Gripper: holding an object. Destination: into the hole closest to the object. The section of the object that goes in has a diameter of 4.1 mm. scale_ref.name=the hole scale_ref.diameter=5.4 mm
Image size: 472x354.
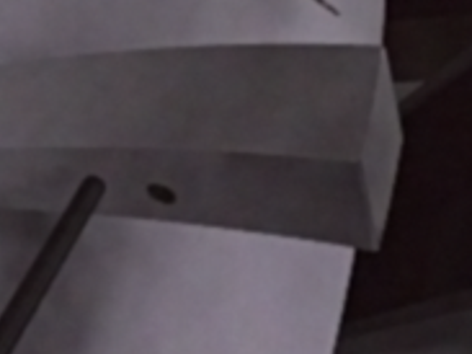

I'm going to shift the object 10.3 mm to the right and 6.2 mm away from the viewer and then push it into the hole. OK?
Not yet. Tilt the object's back end 4 degrees to the right, pivoting on its leading end. Then make that move, and guide it straight in.

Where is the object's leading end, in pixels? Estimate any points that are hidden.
(97, 179)

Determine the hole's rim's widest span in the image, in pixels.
32 px

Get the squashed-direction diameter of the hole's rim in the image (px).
16 px

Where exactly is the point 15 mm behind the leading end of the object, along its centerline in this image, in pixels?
(53, 254)

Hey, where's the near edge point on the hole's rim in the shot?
(165, 186)

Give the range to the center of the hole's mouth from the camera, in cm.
11.6 cm

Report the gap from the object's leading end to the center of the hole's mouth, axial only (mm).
6.6 mm

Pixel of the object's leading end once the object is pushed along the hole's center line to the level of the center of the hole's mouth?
(112, 148)
